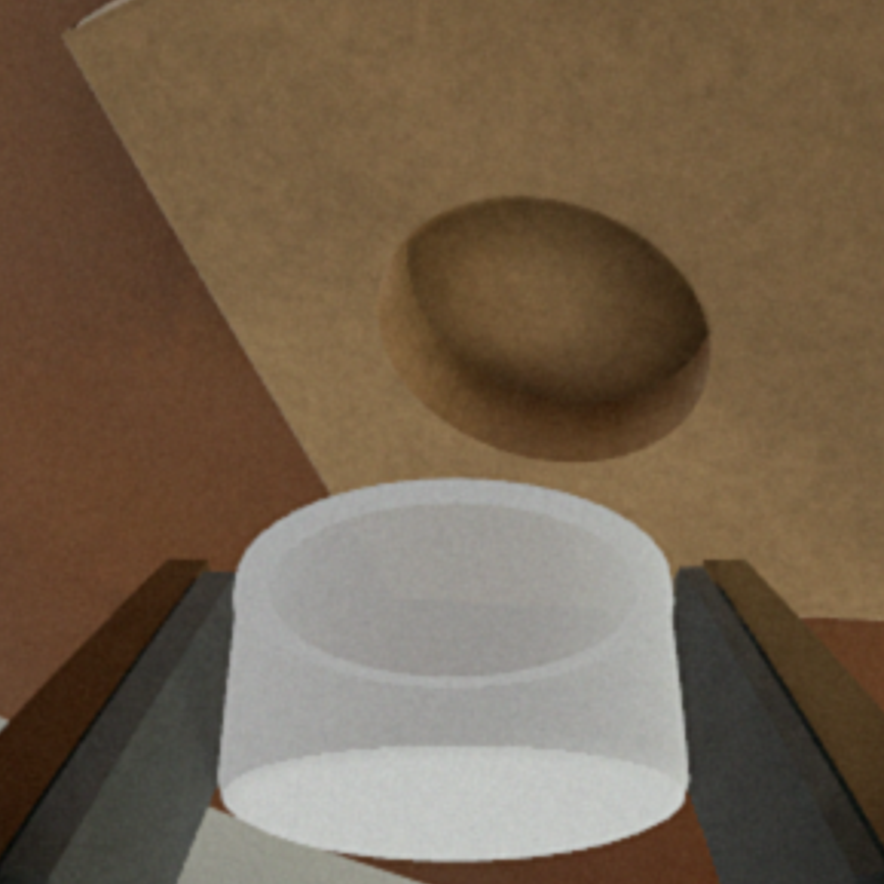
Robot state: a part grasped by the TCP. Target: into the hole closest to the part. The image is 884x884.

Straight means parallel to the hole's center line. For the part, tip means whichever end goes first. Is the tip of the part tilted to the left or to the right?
The tip is tilted to the left.

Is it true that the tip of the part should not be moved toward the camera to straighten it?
Yes

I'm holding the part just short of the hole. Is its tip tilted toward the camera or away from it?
Toward the camera.
